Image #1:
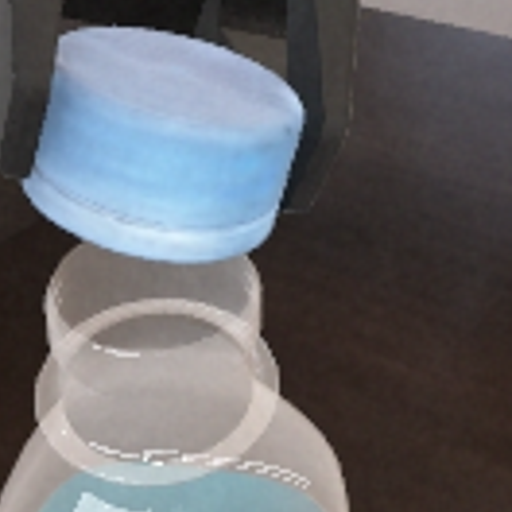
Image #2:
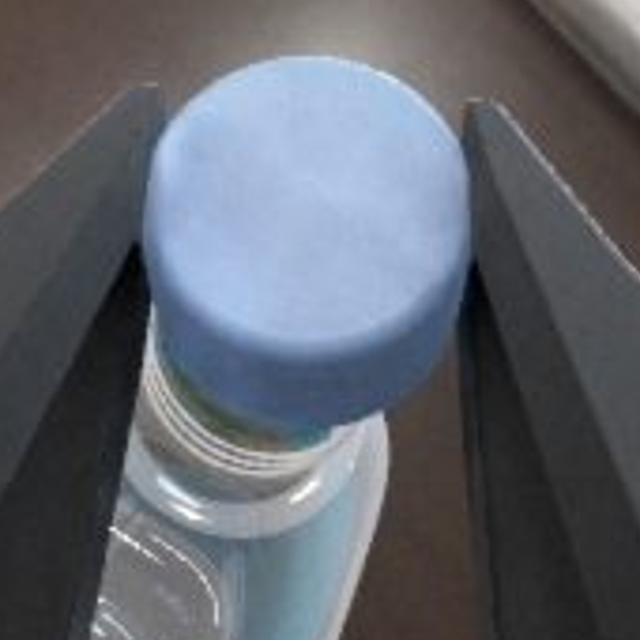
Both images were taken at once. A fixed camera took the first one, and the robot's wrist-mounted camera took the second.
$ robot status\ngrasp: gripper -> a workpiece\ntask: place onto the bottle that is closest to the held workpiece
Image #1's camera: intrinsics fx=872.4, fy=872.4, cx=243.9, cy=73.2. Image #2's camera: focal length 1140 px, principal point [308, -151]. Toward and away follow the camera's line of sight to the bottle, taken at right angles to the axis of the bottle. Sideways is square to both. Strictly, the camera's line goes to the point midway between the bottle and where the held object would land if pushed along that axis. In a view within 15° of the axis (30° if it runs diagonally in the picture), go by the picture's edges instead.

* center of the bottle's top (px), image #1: [153, 282]
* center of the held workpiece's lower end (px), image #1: [148, 191]
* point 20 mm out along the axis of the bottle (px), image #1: [147, 144]
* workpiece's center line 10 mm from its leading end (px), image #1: [167, 116]
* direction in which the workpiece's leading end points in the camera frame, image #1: [-0.26, 0.91, 0.31]
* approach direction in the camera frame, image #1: [-0.01, 0.90, 0.43]
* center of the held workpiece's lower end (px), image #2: [306, 268]
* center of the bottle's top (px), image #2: [272, 320]
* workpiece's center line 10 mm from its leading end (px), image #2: [307, 220]
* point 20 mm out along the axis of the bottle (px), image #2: [325, 228]
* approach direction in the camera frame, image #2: [-0.28, 0.71, 0.65]
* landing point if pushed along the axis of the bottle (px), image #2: [272, 326]
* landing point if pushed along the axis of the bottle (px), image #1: [152, 279]

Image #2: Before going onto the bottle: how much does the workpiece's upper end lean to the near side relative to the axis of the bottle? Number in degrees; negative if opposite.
9

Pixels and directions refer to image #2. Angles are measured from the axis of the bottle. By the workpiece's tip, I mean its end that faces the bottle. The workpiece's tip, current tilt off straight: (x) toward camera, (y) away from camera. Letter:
y

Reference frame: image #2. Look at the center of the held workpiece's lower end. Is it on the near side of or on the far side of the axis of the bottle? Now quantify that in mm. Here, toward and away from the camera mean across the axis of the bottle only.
0.5 mm to the near side

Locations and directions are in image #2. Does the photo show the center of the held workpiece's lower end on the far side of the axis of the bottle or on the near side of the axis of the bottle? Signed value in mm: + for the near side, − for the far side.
0.5

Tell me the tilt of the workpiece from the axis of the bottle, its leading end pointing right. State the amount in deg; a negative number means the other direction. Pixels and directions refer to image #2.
13

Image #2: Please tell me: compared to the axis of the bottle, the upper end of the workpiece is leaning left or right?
left
